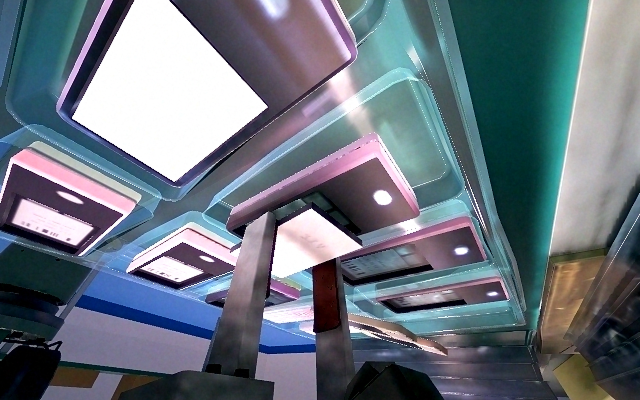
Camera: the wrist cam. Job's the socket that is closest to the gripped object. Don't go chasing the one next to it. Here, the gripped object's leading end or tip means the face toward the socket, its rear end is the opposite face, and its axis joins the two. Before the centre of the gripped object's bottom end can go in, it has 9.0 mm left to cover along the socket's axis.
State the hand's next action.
Roll the gripped object 5 deg clockwise, as seen from its rear end. Then push it straight in.
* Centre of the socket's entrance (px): [295, 231]
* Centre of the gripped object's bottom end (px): [294, 243]
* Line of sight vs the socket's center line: 57 deg
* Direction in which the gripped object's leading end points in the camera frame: [0.05, -0.73, 0.68]
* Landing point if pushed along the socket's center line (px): [295, 230]
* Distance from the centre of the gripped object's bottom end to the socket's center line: 0.5 mm
